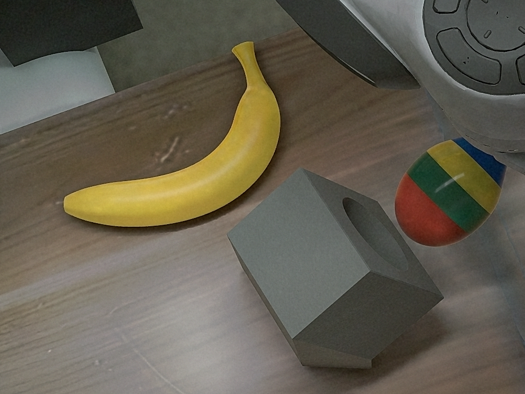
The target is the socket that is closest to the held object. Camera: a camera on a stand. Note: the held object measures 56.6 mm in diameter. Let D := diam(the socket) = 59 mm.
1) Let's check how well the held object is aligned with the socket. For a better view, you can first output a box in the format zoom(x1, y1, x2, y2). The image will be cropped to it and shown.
zoom(275, 130, 525, 380)
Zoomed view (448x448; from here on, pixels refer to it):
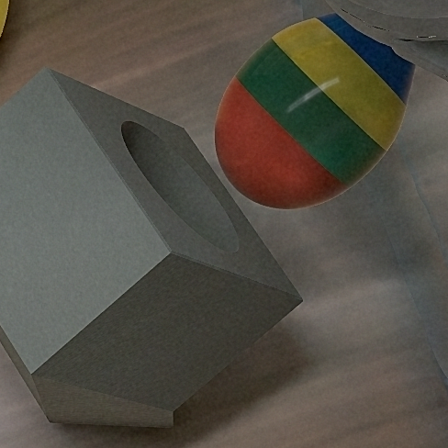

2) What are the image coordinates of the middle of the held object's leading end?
[236, 189]

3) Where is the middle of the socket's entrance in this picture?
[180, 186]

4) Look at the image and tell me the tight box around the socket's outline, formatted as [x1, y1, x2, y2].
[121, 120, 238, 252]

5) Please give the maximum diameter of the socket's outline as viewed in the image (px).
171

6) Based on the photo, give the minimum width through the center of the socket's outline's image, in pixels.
42

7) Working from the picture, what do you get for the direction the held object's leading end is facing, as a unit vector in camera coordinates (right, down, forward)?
[-0.69, 0.72, 0.09]

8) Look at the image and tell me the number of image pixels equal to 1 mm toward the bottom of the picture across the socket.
2.9

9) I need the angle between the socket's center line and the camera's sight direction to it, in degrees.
76

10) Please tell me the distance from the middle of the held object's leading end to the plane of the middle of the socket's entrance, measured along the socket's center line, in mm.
13.8

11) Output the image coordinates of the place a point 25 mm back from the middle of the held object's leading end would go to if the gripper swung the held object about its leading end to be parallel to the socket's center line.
[290, 142]

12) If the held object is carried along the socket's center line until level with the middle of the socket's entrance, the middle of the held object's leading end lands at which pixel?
[206, 214]

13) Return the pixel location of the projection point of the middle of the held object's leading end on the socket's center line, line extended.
[209, 160]

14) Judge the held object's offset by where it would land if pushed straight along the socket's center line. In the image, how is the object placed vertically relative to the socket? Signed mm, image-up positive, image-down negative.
-13.4 mm

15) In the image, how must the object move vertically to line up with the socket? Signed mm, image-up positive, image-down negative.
+13.4 mm

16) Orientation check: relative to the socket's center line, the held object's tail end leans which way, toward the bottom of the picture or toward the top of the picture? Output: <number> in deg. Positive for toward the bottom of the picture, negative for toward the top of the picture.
-5

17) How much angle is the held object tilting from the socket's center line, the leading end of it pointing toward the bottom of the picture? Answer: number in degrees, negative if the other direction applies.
+5

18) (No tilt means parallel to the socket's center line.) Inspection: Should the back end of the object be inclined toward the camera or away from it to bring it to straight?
The back end should be inclined 11° toward the camera.

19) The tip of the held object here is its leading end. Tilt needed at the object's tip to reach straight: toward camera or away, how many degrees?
Away, 11°
